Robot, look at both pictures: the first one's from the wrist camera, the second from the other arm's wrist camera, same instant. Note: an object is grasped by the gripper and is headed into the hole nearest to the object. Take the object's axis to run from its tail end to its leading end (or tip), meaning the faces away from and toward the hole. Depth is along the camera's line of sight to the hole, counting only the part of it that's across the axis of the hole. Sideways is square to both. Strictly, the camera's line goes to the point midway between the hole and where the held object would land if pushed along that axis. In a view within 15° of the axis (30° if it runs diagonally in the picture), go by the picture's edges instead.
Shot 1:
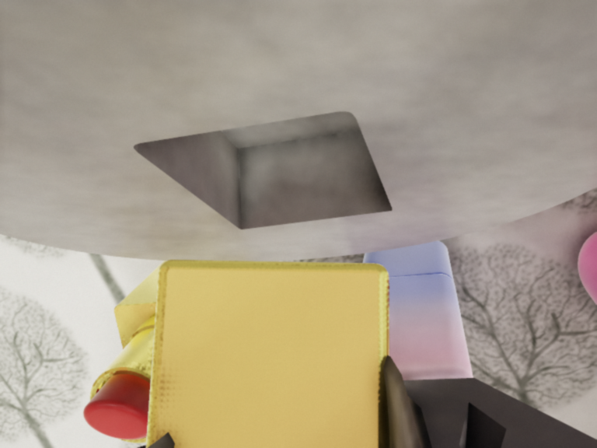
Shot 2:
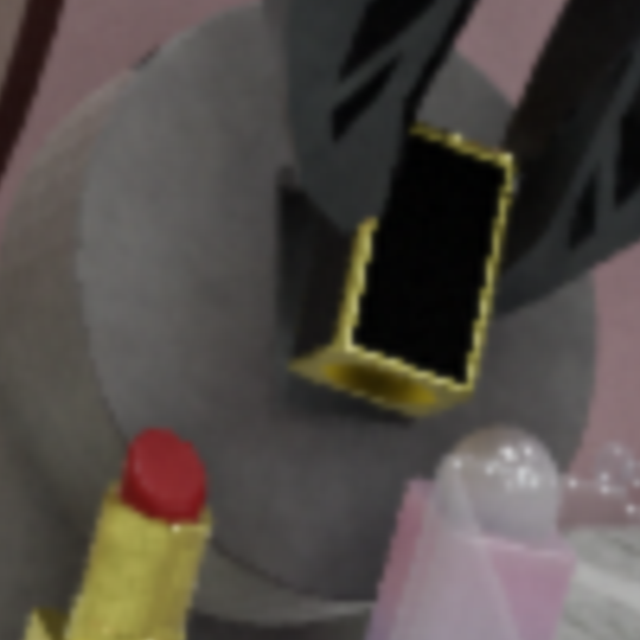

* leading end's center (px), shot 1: (282, 283)
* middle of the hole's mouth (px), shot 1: (283, 183)
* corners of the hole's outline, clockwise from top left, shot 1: (127, 145), (352, 109), (393, 210), (240, 229)
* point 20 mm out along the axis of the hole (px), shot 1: (293, 352)
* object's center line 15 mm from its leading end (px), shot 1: (278, 419)
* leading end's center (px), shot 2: (377, 277)
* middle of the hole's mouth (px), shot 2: (346, 294)
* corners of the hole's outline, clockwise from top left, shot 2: (277, 162), (413, 184), (413, 427), (276, 407)
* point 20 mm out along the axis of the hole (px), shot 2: (405, 269)
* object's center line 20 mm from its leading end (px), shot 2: (427, 252)
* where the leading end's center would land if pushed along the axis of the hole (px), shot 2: (342, 293)
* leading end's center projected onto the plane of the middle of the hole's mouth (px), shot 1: (277, 183)
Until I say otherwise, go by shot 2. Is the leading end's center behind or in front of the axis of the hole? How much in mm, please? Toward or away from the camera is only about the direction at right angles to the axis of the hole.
in front, 0.6 mm
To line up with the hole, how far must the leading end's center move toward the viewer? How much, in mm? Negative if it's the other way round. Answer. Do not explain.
-0.6
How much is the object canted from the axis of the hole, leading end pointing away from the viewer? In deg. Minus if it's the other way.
6
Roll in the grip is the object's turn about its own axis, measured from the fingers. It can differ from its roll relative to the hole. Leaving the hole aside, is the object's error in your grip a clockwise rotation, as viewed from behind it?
No
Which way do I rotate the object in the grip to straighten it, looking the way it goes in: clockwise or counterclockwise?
clockwise
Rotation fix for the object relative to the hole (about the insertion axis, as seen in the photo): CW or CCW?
CCW
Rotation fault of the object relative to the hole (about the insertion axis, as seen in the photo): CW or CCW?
CW
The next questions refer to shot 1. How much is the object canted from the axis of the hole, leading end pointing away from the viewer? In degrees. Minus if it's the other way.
-3
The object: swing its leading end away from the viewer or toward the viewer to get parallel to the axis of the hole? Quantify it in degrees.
away, 3 degrees
